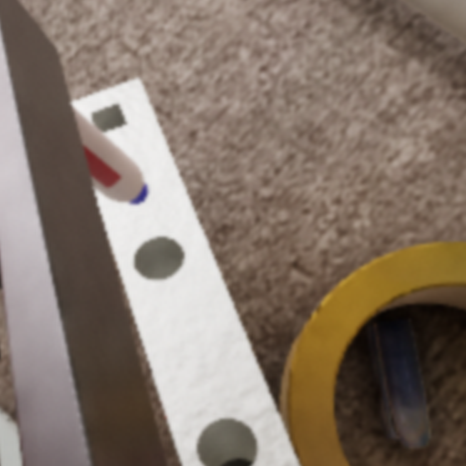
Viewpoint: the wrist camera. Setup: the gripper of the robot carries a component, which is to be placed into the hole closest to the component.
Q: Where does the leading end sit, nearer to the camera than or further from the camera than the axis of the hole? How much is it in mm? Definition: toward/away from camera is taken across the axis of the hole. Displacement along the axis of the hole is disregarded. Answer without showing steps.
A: 0 mm
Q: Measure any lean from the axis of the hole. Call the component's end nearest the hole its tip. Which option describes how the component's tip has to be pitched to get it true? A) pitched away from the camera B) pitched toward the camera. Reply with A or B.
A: B
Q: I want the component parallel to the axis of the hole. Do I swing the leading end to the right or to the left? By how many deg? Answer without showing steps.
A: 14 degrees left
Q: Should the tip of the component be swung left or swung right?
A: It should be swung left.
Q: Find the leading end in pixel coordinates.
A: (137, 193)
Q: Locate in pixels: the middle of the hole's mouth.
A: (158, 258)
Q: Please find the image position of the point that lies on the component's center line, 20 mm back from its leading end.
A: (106, 167)
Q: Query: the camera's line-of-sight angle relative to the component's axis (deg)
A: 26
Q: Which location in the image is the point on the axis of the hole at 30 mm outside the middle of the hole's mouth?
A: (136, 193)
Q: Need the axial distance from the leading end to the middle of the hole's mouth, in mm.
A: 30
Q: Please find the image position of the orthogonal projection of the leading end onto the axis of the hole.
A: (136, 192)
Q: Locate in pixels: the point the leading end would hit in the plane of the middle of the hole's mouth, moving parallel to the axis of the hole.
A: (159, 258)
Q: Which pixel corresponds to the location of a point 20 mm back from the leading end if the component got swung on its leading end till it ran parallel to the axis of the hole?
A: (119, 141)
